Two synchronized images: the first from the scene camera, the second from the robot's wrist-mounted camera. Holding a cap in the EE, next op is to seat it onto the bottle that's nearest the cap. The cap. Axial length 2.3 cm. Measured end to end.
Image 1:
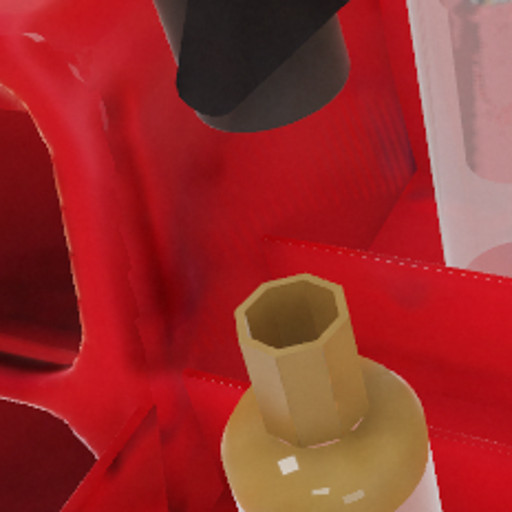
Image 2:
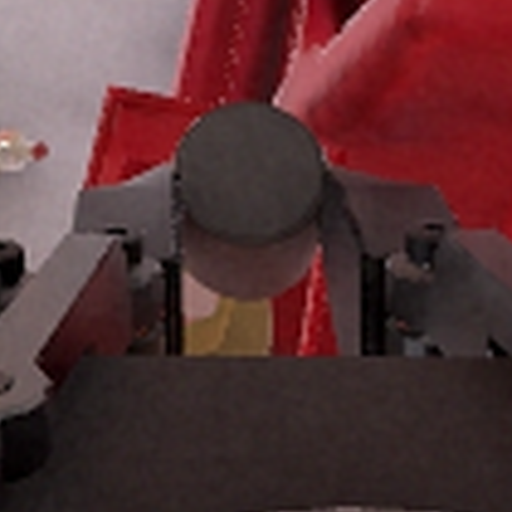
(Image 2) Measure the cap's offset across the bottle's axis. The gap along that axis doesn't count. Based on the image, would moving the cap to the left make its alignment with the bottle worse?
No
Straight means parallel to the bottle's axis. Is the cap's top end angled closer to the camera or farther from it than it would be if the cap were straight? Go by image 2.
It's angled farther from the camera.
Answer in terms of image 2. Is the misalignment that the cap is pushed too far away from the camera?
No
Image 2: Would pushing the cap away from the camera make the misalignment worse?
No
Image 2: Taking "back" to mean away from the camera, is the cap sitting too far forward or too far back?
too far forward
